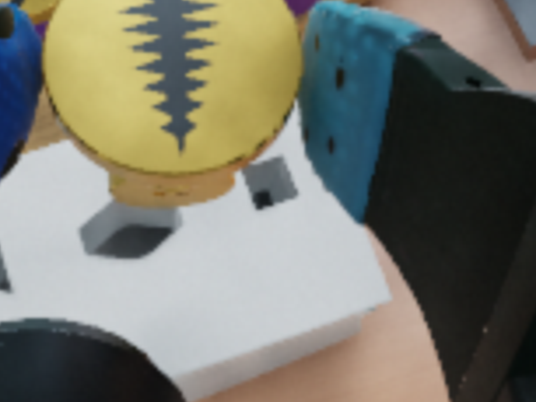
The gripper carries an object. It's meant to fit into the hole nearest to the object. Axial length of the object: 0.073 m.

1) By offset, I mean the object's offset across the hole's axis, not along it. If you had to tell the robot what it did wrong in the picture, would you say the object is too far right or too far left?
I'd say it's too far right.
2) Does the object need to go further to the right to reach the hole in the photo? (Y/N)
N
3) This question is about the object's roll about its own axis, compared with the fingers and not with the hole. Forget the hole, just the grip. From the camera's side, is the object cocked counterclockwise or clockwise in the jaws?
counterclockwise
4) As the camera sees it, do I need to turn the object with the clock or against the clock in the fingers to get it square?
with
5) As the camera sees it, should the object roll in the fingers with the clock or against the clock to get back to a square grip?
with the clock
